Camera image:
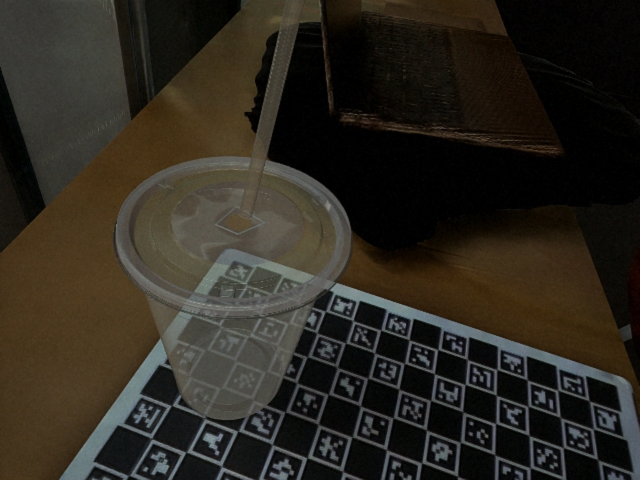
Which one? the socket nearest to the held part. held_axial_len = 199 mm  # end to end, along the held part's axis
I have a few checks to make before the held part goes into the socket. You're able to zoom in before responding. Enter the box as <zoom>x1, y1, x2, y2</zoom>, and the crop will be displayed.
<zoom>200, 130, 300, 230</zoom>
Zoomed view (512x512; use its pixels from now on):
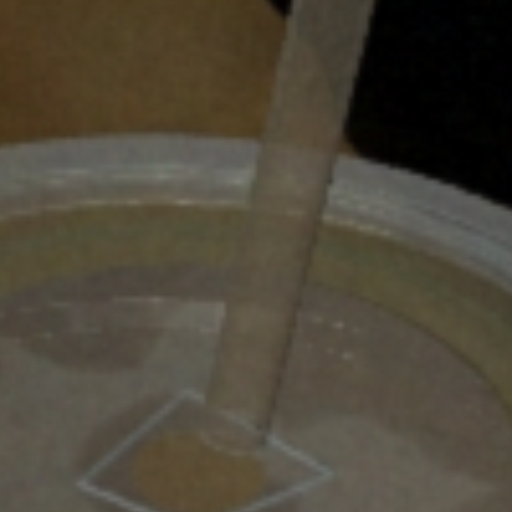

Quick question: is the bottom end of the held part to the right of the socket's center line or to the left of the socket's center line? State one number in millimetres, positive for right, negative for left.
1.8

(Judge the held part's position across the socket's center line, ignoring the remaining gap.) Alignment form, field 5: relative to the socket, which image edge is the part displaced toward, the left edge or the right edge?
Right edge

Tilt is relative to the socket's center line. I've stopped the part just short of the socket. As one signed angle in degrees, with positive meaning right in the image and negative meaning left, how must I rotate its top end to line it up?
-8.6°

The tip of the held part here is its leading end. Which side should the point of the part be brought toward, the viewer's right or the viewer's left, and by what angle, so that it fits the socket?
The viewer's right, 8.6°
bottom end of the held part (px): [233, 431]
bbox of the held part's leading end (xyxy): [197, 408, 268, 455]
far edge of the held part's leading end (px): [233, 409]
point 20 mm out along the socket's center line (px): [215, 267]
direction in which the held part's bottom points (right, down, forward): [-0.28, 0.72, 0.63]
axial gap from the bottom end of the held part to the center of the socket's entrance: 2.3 mm
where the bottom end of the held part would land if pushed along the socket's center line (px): [232, 452]
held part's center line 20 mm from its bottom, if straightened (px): [239, 239]
